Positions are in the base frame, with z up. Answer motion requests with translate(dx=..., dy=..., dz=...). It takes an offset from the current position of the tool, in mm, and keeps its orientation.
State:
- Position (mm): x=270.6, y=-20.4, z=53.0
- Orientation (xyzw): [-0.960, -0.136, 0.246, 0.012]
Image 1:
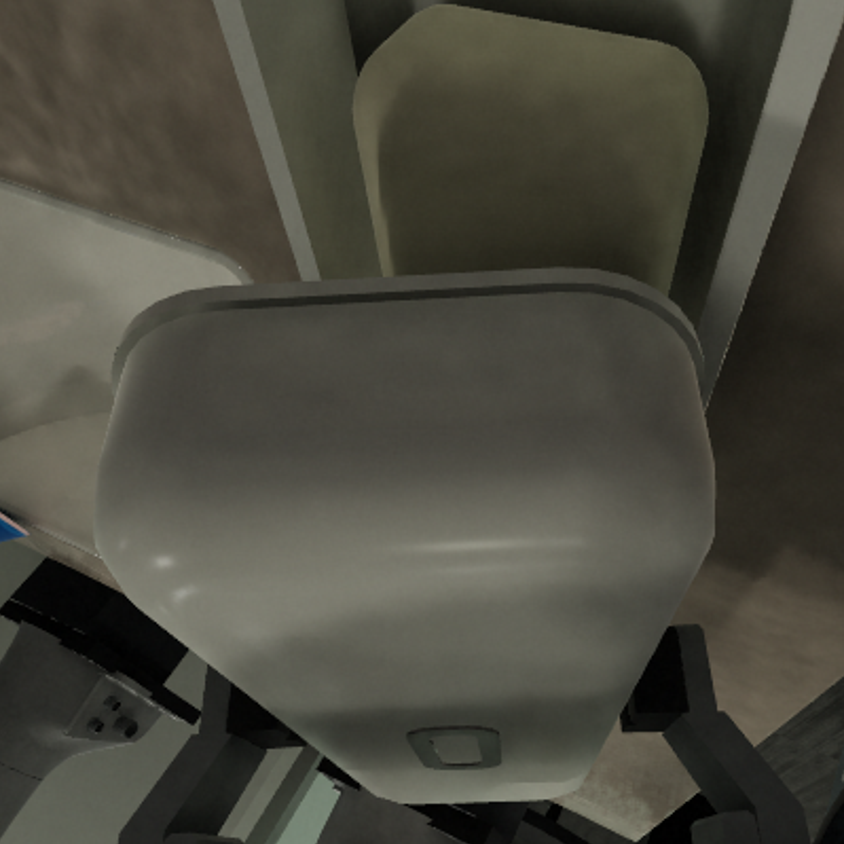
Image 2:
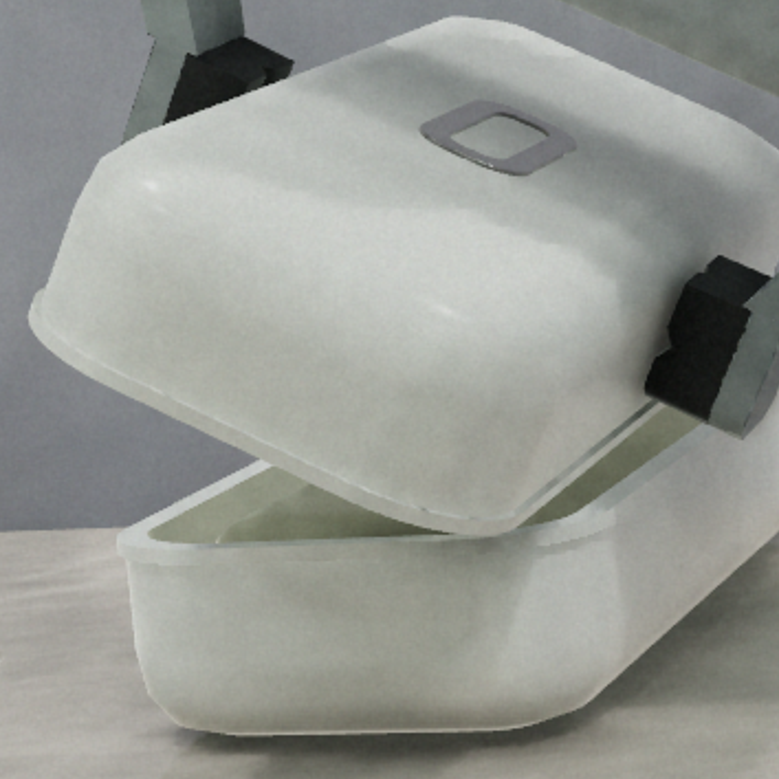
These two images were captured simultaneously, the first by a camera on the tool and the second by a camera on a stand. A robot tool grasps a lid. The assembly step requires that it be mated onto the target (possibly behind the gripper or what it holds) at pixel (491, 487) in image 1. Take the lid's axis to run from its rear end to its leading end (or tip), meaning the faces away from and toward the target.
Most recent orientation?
[-0.960, -0.136, 0.246, 0.012]

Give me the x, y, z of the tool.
x=270.6, y=-20.4, z=53.0

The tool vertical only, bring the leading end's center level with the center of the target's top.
translate(dx=0.0, dy=0.0, dz=-20.3)

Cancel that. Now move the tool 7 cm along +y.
translate(dx=0.0, dy=70.0, dz=0.0)
